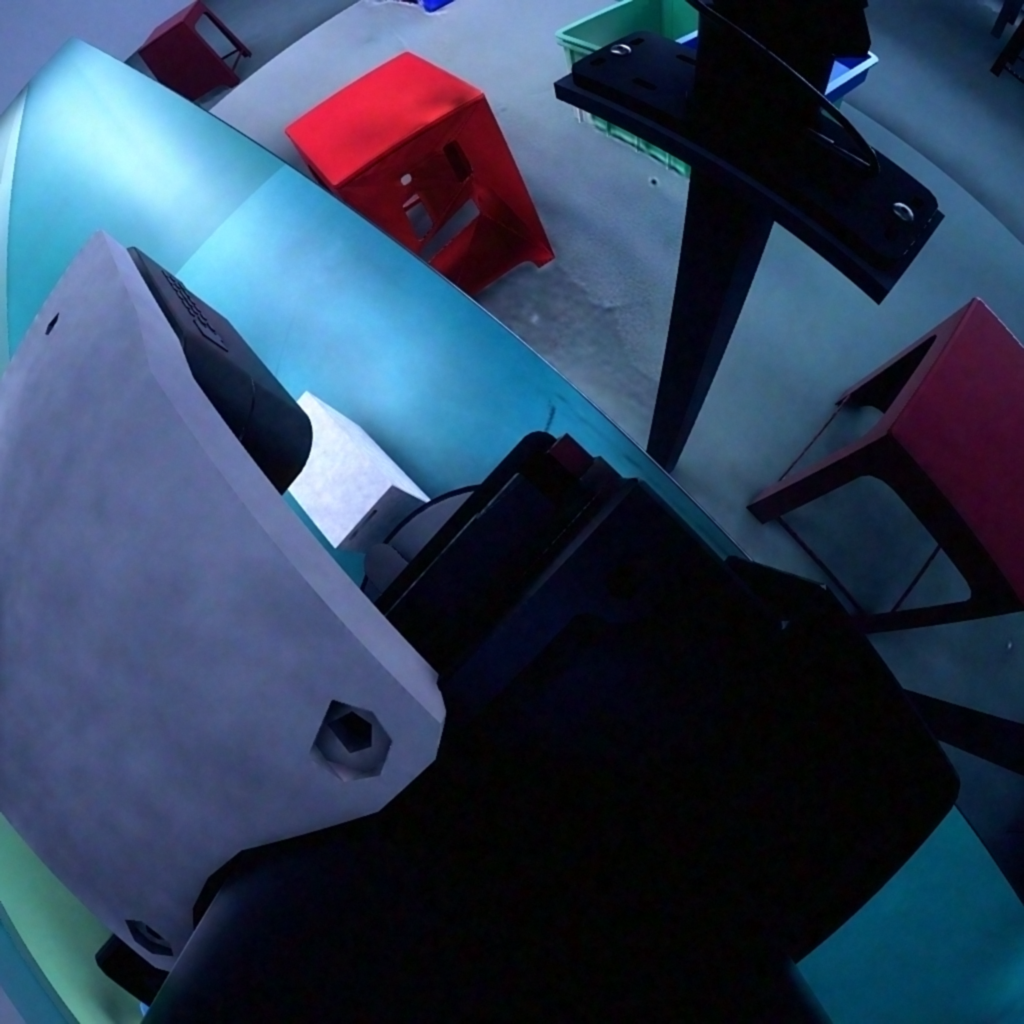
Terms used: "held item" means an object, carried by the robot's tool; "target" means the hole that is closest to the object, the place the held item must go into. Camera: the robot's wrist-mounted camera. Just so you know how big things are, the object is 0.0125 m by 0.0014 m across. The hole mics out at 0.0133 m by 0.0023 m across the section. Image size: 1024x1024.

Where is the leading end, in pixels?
(370, 549)
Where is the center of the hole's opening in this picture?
(362, 525)
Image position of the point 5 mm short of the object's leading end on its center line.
(379, 560)
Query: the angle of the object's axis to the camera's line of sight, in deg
63°
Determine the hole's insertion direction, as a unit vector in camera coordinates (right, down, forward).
[-0.70, -0.67, 0.25]
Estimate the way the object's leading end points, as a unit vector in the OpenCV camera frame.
[-0.69, -0.64, 0.33]
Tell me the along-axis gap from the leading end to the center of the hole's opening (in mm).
7.4 mm
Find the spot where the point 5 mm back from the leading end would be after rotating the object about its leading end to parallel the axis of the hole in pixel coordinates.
(379, 561)
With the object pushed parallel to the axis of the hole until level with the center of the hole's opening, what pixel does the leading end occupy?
(355, 533)
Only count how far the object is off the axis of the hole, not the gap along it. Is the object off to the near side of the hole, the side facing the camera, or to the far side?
far
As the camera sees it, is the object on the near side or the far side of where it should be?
the far side
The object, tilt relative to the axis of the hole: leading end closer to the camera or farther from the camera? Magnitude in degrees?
Farther, 5°
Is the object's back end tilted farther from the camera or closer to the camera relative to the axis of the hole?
Closer
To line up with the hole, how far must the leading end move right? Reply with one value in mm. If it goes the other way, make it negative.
3.2
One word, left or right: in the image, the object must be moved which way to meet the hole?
right
